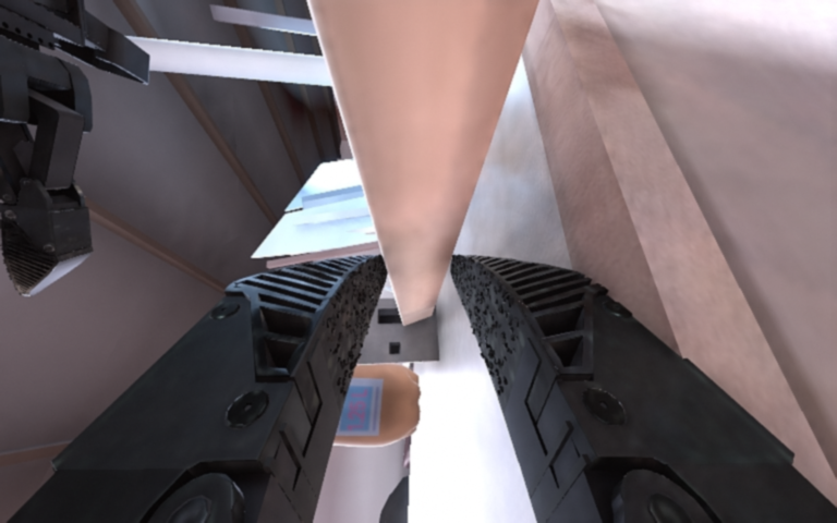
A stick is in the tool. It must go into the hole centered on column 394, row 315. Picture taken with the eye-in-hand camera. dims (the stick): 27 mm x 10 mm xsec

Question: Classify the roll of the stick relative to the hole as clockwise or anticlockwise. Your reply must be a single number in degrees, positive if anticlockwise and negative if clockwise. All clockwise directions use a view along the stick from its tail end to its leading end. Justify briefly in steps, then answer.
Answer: Across its leading end, its midline runs from (401, 320) to (430, 310)
Matched to the hole, that would run from (400, 316) to (431, 314)
So it's rolled about 18° anticlockwise
Answer: +18

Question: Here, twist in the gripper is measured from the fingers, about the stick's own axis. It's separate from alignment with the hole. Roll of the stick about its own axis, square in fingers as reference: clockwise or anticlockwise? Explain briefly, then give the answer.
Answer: Across its leading end, its midline runs from (401, 320) to (430, 310)
Square in the fingers, that would run from (400, 315) to (431, 315)
So it's rolled about 20° anticlockwise
Answer: Anticlockwise

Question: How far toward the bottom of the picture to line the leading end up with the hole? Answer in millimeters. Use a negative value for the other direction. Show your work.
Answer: Leading end at (416, 315), hole at (394, 315)
Gap along the axis ≈ 6.9 mm
Pushed straight in, it lands at (415, 316)
Its miss has a component of 0.6 px toward the bottom of the picture
Scale that way ≈ 1.11 px/mm
Offset = 0.6 / 1.11 = 0.5 mm
Answer: -0.5

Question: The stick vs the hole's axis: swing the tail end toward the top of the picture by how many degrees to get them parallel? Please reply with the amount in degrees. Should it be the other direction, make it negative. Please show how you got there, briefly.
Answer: Leading end at (416, 315)
50 mm back along its center line: (416, 302)
If it were straight, that would be at (423, 301)
The difference has a component of 0.7 px toward the bottom of the picture
At about 1.4 px/mm, that's 0.7 / 1.4 = 0.5 mm
Its tail end leans asin(0.5 / 50) = 1° that way, so its leading end points toward the top of the picture
Answer: +1

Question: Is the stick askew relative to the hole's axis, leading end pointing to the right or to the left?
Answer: Right
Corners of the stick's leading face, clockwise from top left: (399, 315), (428, 305), (432, 315), (403, 326)
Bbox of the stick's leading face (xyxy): [399, 305, 432, 326]
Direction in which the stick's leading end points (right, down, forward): [-0.01, 0.38, 0.92]
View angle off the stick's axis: 10°
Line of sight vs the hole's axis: 11°
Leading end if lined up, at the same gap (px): (394, 314)
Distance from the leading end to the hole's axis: 18.7 mm
